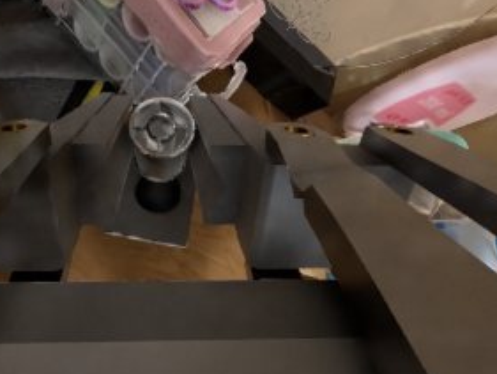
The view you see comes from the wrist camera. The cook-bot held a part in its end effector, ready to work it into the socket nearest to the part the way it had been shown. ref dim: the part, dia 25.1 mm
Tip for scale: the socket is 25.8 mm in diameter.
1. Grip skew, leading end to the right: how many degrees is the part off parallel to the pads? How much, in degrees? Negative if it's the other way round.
-1
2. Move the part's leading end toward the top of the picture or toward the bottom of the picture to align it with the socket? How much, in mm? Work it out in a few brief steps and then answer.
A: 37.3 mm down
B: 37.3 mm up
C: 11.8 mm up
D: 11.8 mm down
Leading end at (160, 156), socket at (158, 187)
Gap along the axis ≈ 14.8 mm
Pushed straight in, it lands at (160, 166)
Its miss has a component of 21.8 px toward the top of the picture
Scale that way ≈ 1.85 px/mm
Offset = 21.8 / 1.85 = 11.8 mm
Answer: D
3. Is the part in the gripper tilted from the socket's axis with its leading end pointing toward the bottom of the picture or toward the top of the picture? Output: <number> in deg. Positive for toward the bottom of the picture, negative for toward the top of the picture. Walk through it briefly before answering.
Leading end at (160, 156)
30 mm back along its center line: (161, 130)
If it were straight, that would be at (161, 130)
The difference has a component of 0.7 px toward the top of the picture
At about 2.45 px/mm, that's 0.7 / 2.45 = 0.3 mm
Its tail end leans asin(0.3 / 30) = 1° that way, so its leading end points toward the bottom of the picture
Answer: 1
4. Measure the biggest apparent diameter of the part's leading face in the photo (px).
52 px
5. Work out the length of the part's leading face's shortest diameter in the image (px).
49 px
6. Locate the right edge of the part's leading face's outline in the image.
(186, 157)
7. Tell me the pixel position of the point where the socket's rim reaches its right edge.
(183, 188)
